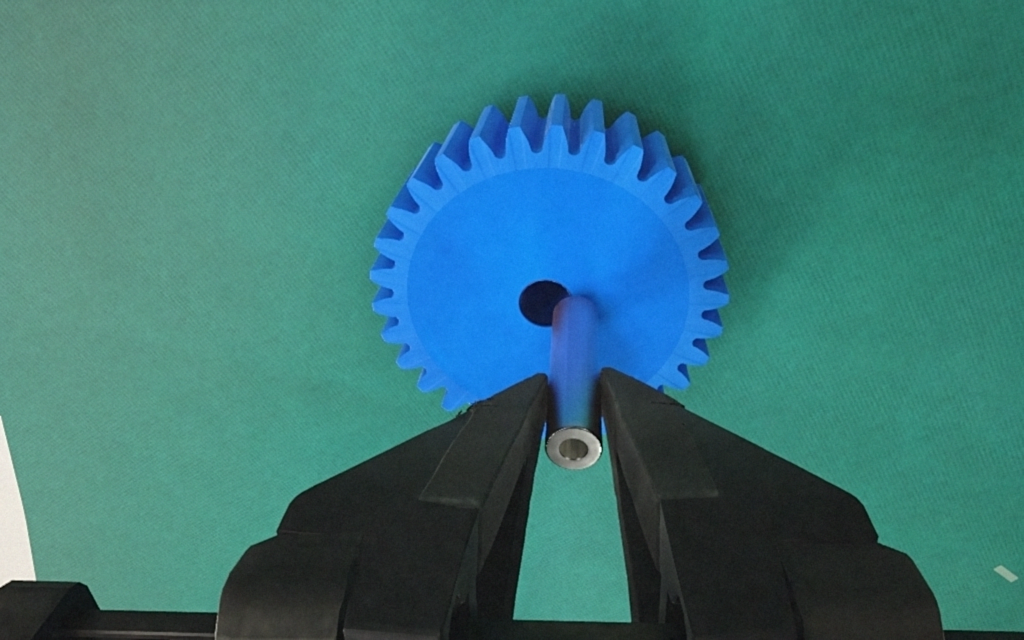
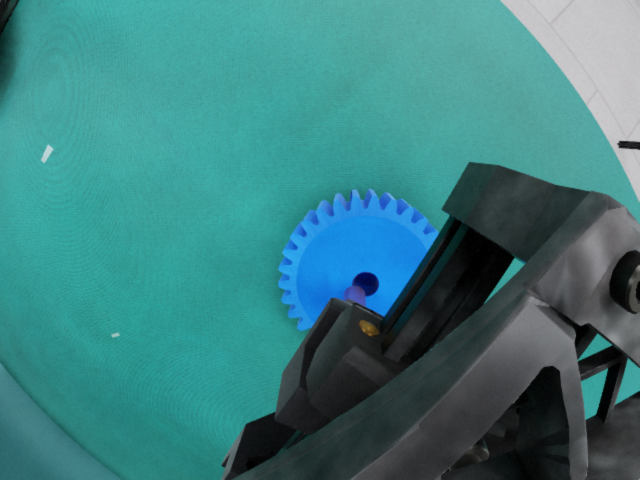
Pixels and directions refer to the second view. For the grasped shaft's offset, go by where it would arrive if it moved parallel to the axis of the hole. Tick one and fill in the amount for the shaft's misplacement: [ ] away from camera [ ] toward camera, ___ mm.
Away from camera, 5 mm

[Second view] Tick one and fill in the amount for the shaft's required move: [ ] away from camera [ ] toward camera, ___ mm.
Toward camera, 5 mm

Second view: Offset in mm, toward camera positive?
-5 mm

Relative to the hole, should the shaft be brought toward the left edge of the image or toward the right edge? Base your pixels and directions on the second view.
It should be brought toward the right edge.
